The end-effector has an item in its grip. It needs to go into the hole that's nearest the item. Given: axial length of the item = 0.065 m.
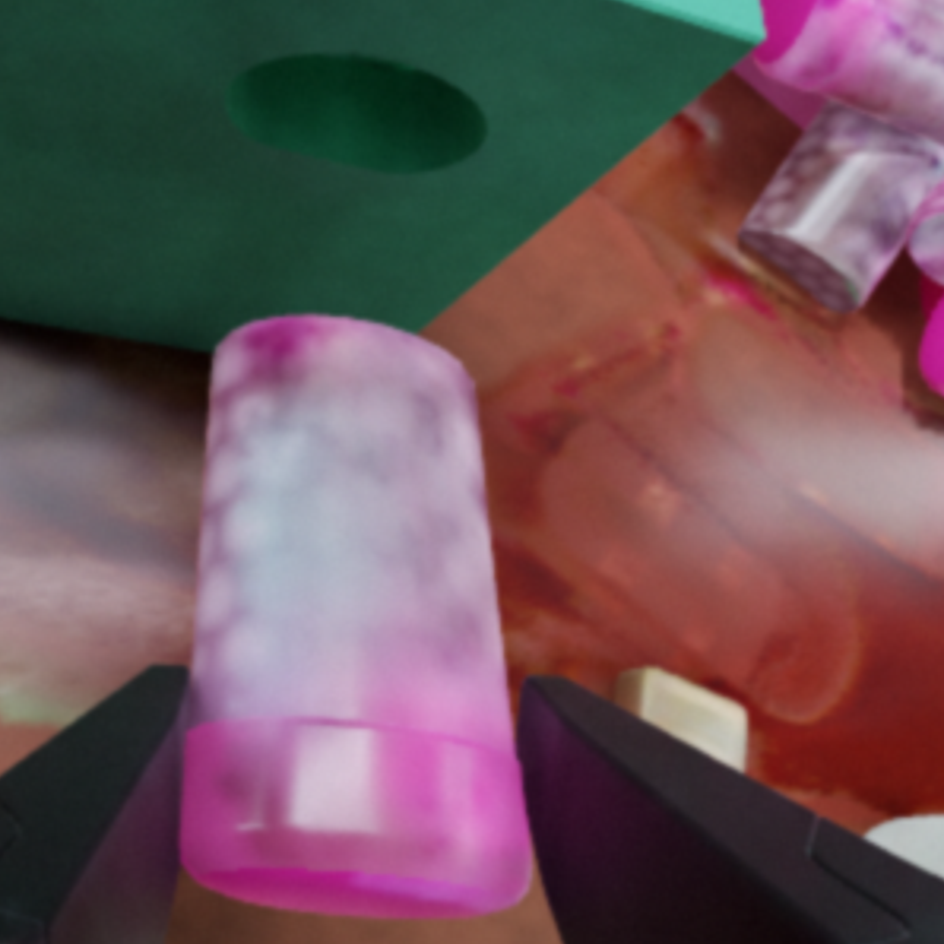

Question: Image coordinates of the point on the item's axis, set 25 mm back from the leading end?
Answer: [354, 539]

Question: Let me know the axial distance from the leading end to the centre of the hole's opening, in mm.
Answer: 33

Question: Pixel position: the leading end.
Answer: [350, 366]

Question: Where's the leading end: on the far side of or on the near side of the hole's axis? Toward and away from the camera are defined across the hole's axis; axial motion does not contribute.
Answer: Far side

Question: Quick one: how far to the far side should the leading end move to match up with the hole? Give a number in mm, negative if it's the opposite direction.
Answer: -8

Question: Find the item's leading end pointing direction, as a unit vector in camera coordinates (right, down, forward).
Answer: [0.04, -0.86, 0.51]

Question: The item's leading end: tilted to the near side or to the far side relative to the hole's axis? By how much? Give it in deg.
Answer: 12° to the far side

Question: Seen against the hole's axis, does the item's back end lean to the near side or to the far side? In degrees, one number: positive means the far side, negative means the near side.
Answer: -12

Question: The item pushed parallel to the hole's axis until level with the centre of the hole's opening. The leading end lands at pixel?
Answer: [346, 151]

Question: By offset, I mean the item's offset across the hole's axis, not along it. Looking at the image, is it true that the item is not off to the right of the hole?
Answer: Yes

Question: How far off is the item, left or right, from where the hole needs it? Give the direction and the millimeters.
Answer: 2 mm left

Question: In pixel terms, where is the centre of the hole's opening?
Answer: [361, 114]

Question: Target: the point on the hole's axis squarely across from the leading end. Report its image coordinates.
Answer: [366, 339]

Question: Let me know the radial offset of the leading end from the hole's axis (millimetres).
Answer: 8
